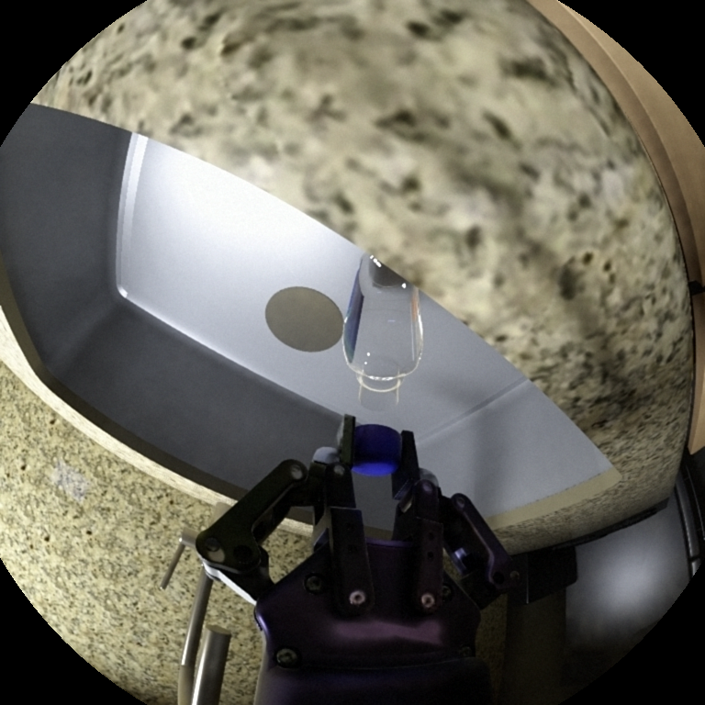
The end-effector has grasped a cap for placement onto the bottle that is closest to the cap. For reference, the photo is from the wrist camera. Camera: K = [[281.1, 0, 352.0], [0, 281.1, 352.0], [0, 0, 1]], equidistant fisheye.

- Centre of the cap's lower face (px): (375,437)
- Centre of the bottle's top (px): (380,378)
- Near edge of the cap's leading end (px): (376,423)
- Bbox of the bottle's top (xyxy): [358, 363, 401, 392]
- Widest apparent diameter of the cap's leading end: 53 px
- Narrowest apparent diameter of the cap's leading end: 25 px
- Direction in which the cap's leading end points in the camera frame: [0.13, -0.69, 0.71]
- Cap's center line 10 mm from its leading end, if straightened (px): (373,452)

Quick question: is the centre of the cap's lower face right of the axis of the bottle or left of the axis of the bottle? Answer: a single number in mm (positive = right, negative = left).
0.0

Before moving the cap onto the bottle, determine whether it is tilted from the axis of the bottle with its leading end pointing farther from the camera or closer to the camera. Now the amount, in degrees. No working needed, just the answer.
0°

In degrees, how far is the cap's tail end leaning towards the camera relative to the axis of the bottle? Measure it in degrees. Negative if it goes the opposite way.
0

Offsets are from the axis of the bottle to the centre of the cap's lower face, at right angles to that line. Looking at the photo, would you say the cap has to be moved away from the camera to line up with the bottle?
Yes
